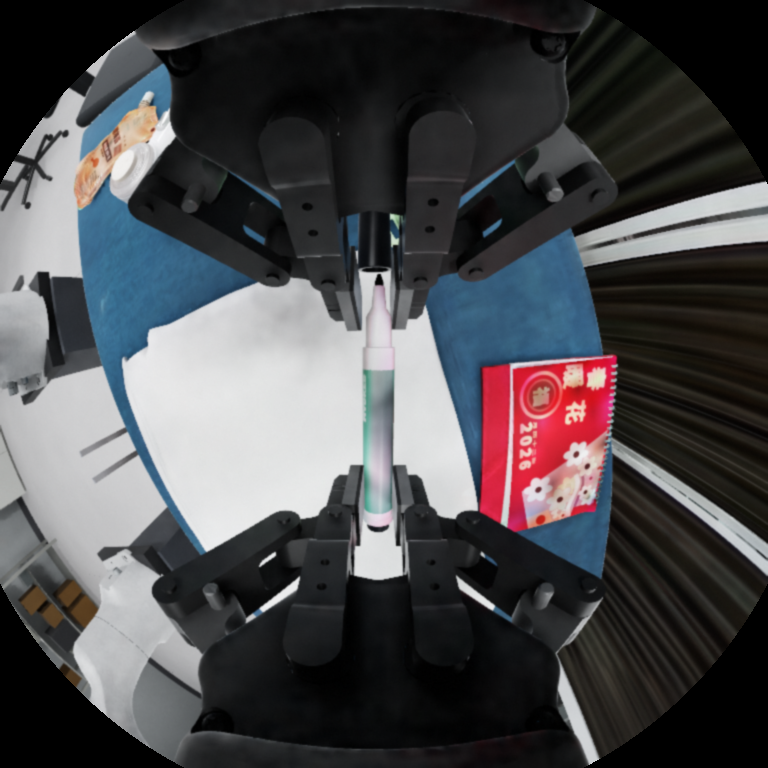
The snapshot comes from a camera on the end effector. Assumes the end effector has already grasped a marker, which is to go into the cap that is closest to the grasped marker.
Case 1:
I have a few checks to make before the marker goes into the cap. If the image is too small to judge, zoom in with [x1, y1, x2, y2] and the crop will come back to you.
[320, 240, 420, 340]
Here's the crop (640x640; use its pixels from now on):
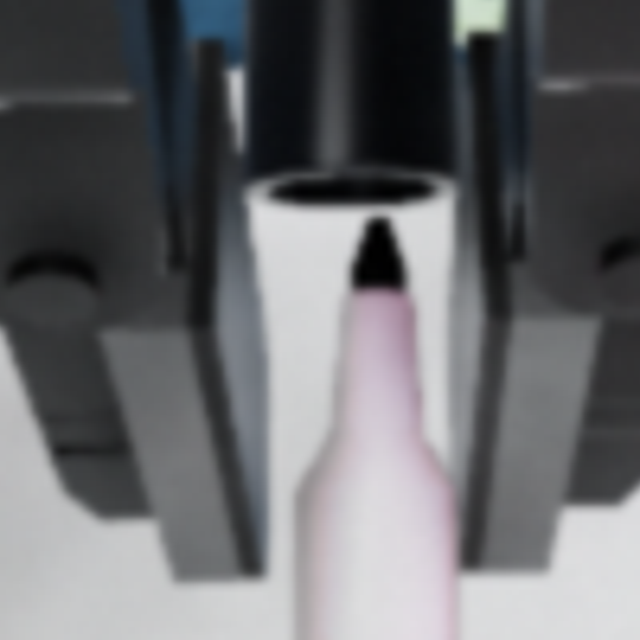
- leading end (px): (378, 217)
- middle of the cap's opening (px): (352, 191)
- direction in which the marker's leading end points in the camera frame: [0.01, -0.99, -0.14]
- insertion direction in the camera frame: [-0.02, -0.98, -0.19]
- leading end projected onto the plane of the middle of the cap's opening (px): (378, 190)
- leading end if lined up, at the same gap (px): (353, 217)
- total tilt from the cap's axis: 3 degrees
